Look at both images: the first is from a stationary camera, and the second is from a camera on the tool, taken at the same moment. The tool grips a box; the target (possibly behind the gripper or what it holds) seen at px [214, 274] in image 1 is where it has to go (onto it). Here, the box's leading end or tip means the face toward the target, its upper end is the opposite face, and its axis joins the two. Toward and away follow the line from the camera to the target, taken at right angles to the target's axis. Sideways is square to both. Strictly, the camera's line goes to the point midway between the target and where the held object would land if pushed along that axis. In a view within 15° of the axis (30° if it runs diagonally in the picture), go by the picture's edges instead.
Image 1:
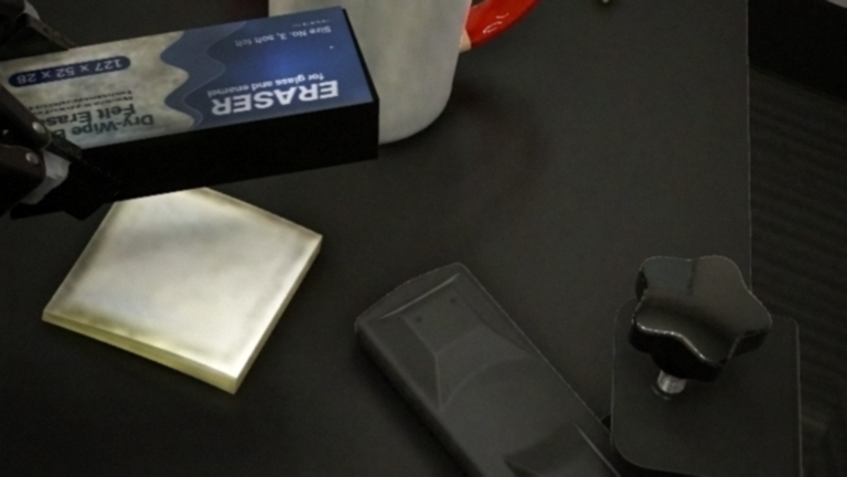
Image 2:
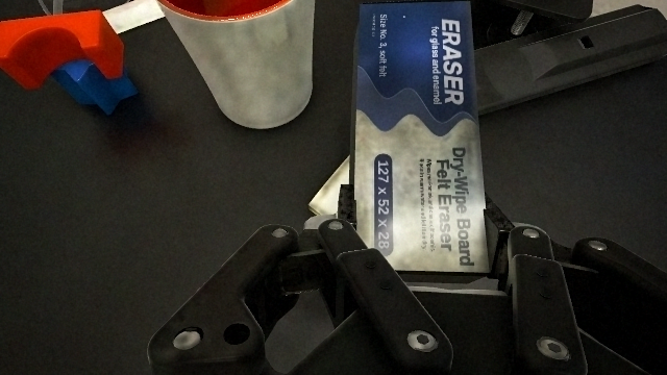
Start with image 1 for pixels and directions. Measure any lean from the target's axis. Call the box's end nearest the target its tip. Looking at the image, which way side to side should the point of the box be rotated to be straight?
Left
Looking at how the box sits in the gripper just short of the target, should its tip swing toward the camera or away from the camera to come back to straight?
Its tip should swing 3° away from the camera.
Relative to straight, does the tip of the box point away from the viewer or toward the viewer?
toward
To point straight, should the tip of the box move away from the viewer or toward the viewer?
away
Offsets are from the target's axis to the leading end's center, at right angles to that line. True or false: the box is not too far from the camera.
False
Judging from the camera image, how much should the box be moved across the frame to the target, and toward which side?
14.0 mm toward the right
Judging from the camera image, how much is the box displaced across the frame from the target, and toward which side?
14.0 mm toward the left
